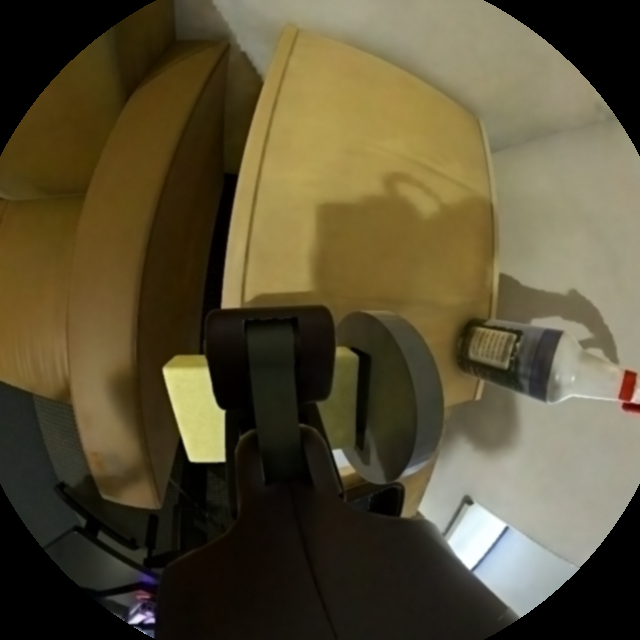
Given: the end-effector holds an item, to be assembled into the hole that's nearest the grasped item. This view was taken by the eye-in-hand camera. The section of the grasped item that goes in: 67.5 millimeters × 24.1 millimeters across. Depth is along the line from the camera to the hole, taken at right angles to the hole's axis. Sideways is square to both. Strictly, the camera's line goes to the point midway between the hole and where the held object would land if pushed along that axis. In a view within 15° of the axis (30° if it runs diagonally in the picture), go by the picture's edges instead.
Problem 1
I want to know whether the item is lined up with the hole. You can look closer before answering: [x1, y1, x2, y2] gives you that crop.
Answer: [130, 240, 420, 530]
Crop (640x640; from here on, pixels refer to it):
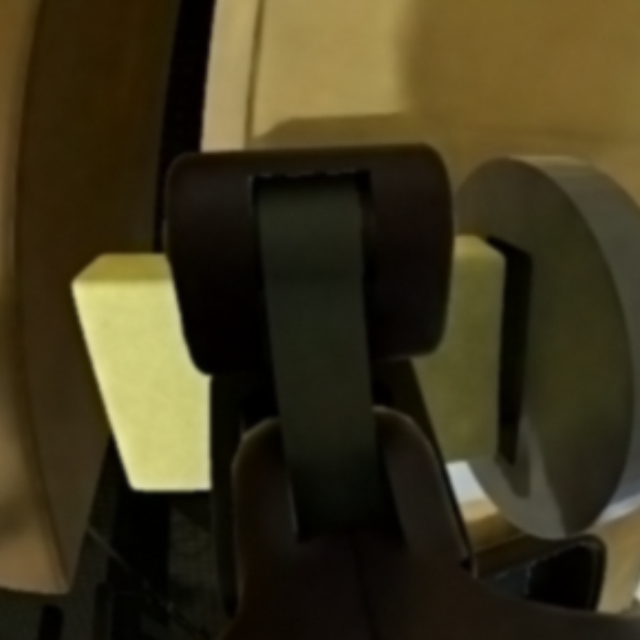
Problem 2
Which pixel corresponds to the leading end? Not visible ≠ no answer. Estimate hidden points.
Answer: (490, 348)
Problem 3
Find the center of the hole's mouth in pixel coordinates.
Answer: (501, 353)
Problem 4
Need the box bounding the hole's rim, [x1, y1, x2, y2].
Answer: [476, 233, 532, 469]
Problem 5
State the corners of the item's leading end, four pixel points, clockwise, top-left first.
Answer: (479, 234), (510, 255), (499, 456), (474, 419)
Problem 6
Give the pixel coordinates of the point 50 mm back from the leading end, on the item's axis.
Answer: (324, 369)
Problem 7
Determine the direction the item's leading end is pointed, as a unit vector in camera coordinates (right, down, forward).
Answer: [0.97, -0.05, 0.25]
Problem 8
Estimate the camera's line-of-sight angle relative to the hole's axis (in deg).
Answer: 63°
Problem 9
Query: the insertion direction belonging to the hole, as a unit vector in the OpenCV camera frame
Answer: [0.94, -0.03, 0.35]
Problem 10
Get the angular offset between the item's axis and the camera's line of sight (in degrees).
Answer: 70°
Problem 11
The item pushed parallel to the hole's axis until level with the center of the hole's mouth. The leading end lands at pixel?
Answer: (504, 346)
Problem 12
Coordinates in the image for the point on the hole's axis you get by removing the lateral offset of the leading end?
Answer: (487, 356)
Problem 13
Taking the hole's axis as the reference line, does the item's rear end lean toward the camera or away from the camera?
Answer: Away
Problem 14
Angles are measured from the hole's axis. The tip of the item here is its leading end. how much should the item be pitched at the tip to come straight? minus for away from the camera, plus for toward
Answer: -6°
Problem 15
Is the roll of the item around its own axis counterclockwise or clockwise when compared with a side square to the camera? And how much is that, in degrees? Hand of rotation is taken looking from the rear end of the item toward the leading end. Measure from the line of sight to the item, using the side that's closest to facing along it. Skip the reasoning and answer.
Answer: Clockwise, 29°
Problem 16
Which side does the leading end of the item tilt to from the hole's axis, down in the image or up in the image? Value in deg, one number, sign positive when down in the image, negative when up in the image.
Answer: 1
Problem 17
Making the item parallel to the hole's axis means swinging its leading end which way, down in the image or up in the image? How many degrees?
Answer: Up, 1°
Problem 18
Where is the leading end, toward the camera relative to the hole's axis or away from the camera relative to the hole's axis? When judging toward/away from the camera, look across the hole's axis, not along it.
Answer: Toward
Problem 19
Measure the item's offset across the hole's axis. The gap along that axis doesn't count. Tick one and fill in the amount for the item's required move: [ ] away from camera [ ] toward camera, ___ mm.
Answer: Away from camera, 3 mm
